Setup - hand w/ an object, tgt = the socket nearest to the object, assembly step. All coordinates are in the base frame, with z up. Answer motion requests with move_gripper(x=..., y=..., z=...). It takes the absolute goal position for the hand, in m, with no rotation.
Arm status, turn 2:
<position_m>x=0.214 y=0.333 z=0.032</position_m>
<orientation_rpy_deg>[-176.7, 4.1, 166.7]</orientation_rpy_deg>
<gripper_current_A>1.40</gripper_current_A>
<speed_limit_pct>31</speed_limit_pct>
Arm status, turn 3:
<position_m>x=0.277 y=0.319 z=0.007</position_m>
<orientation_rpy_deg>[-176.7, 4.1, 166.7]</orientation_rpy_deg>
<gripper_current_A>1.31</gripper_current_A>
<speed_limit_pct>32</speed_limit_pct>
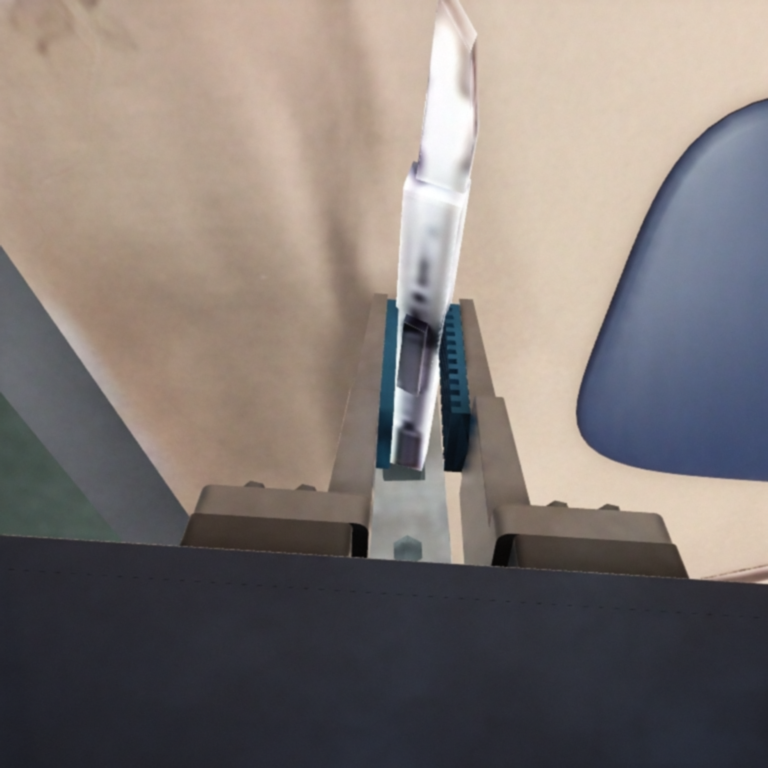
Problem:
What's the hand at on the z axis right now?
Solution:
0.007
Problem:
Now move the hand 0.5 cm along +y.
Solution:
move_gripper(x=0.277, y=0.324, z=0.007)
